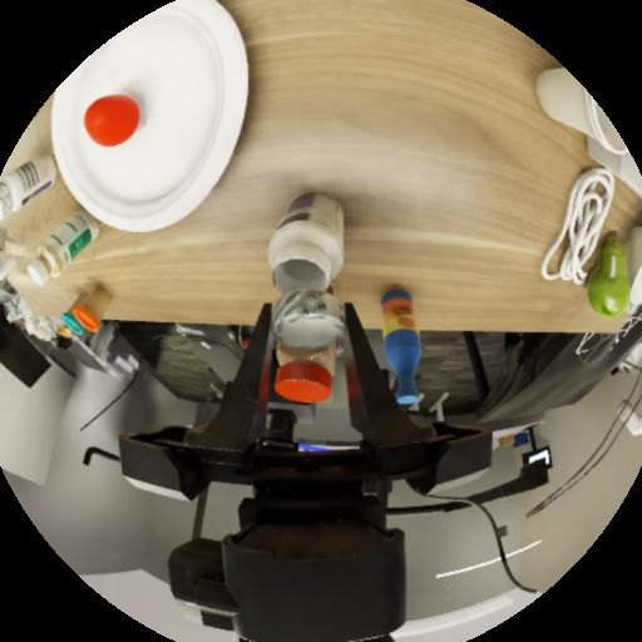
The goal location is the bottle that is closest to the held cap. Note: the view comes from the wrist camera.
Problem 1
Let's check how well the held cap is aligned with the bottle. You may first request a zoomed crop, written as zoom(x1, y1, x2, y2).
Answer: zoom(240, 230, 370, 360)
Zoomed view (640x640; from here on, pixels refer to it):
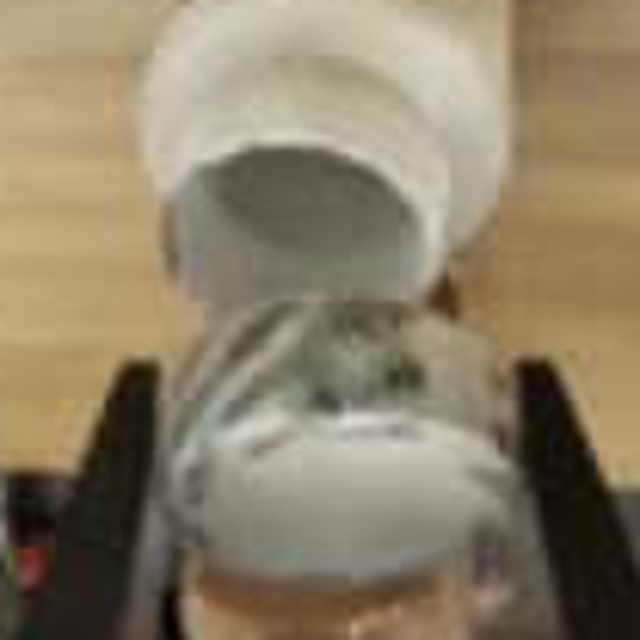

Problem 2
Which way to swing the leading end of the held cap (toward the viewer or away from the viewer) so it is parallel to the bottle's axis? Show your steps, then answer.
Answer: If it were straight, the held cap would be seen about 47° from end-on
It's seen about 57° from end-on
Its rear end leans 57 - 47 = 10° away from the viewer, so its leading end points toward the viewer
So: away

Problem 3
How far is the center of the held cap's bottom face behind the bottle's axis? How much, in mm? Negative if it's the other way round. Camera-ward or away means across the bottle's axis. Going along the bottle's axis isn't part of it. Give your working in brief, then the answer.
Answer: Leading end at [334, 387], bottle at [298, 250]
Gap along the axis ≈ 7.2 mm
Pushed straight on, it lands at [341, 342]
Its miss has a component of 83.7 px away from the viewer
Scale that way ≈ 6.53 px/mm
Offset = 83.7 / 6.53 = 12.8 mm
So: 12.8

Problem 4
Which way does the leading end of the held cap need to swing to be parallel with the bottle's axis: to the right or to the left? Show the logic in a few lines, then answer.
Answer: Leading end at [334, 387]
10 mm back along its center line: [336, 464]
If it were straight, that would be at [324, 454]
The difference has a component of 14.2 px to the right
At about 9.3 px/mm, that's 14.2 / 9.3 = 1.5 mm
Its rear end leans asin(1.5 / 10) = 9° that way, so its leading end points to the left
So: right

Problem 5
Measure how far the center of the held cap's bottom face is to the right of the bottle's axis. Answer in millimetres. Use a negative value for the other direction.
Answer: 6.6

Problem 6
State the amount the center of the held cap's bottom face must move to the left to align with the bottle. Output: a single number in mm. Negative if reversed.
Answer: 6.6
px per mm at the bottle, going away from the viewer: 7.0
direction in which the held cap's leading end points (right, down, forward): [-0.05, -0.87, 0.50]
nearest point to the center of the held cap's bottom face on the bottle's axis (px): [289, 293]
